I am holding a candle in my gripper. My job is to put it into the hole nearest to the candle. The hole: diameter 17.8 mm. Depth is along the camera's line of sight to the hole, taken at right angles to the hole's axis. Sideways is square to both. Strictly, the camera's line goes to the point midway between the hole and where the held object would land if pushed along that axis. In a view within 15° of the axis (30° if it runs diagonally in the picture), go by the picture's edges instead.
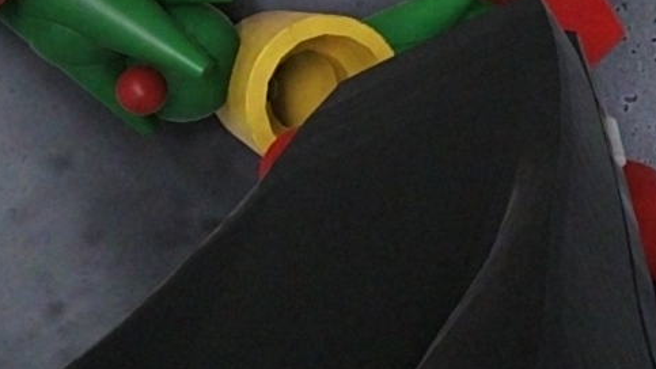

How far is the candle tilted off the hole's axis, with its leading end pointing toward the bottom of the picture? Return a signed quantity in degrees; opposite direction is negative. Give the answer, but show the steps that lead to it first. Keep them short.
Leading end at [300, 172]
10 mm back along its center line: [329, 182]
If it were straight, that would be at [325, 189]
The difference has a component of 8.5 px toward the top of the picture
At about 8.33 px/mm, that's 8.5 / 8.33 = 1.0 mm
Its tail end leans asin(1.0 / 10) = 6° that way, so its leading end points toward the bottom of the picture
Answer: 6

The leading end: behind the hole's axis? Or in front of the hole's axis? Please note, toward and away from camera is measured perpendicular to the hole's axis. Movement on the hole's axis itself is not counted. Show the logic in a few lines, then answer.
Leading end at [300, 172], hole at [329, 99]
Gap along the axis ≈ 5.4 mm
Pushed straight in, it lands at [288, 163]
Its miss has a component of 6.0 px toward the viewer
Scale that way ≈ 6.66 px/mm
Offset = 6.0 / 6.66 = 0.9 mm
Answer: In front

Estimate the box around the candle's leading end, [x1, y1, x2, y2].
[256, 126, 341, 217]

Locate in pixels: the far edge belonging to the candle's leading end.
[337, 190]

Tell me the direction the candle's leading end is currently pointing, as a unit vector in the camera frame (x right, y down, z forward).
[-0.45, -0.02, 0.89]
